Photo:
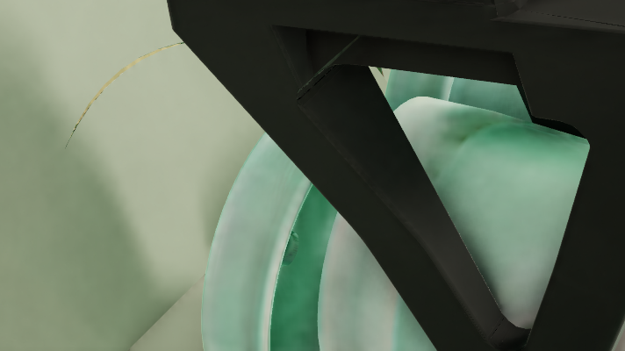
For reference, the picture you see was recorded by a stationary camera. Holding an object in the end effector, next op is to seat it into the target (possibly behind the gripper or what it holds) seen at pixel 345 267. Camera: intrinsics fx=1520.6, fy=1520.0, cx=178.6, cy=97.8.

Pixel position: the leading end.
(389, 240)

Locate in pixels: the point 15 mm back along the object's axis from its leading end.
(478, 268)

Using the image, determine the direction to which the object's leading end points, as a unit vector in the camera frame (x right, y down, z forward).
[-0.83, -0.24, 0.50]

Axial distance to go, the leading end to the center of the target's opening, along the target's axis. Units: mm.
7 mm

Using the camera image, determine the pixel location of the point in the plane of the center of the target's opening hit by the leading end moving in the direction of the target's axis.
(349, 228)

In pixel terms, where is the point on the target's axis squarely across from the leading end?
(385, 279)

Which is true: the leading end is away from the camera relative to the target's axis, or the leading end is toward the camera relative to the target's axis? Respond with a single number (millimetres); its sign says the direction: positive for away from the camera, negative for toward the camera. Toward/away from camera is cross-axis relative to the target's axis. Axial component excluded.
-3

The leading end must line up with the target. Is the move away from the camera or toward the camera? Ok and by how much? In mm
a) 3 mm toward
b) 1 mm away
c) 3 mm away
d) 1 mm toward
c
